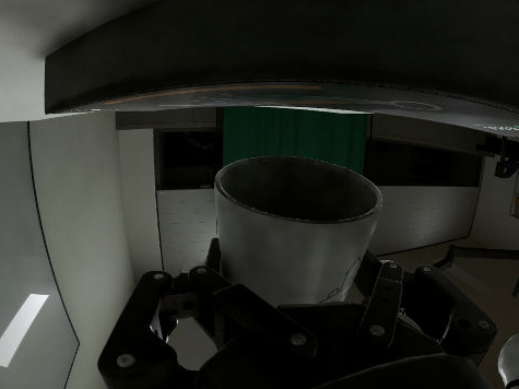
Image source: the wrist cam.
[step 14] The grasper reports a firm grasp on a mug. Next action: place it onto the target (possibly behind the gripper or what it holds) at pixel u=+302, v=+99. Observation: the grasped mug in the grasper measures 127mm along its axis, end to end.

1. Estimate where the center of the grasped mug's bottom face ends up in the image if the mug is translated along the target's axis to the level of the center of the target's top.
(303, 102)
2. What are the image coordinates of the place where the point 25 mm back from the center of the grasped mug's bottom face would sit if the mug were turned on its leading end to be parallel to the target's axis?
(296, 226)
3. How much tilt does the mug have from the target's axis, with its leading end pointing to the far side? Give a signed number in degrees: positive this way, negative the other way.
-9.2
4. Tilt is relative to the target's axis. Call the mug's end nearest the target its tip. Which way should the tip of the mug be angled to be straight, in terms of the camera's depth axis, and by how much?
Away from the camera, 9.2°
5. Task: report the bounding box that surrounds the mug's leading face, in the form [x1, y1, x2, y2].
[215, 155, 383, 222]
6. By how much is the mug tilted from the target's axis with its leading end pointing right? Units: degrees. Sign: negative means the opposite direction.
2.8
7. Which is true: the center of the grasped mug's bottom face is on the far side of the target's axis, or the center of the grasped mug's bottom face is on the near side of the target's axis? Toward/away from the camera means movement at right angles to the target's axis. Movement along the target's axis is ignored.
Far side
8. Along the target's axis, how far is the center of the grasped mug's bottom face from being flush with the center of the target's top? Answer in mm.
37.9 mm
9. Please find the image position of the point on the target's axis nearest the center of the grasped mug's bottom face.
(298, 185)
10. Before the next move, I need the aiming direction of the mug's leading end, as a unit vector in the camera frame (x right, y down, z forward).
[0.02, -0.89, -0.46]
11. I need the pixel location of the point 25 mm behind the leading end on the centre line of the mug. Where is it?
(294, 222)
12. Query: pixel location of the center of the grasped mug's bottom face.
(300, 179)
